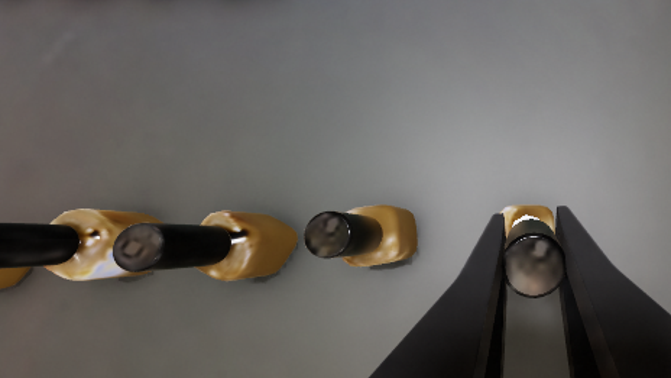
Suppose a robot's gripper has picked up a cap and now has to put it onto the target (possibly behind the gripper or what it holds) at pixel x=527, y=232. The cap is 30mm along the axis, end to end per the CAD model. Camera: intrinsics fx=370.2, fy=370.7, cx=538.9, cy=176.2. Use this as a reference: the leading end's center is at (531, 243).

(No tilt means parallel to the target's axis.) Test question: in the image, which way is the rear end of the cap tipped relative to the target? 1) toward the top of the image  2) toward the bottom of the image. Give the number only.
2
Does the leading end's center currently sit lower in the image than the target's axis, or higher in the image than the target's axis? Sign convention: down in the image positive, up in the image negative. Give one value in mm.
+3.6
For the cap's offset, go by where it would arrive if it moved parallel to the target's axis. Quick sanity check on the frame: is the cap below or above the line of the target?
Below
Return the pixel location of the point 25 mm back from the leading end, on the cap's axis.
(533, 261)
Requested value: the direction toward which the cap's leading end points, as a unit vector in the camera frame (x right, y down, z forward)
[-0.05, -0.01, 1.00]
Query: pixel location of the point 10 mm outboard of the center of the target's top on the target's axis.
(528, 231)
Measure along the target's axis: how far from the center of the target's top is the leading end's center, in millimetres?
Can't tell exactly when looking along the axis: about 1 to 15 mm. A look from the side would help.
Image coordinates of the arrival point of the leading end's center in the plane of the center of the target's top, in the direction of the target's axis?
(530, 242)
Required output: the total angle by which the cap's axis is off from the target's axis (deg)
10 degrees
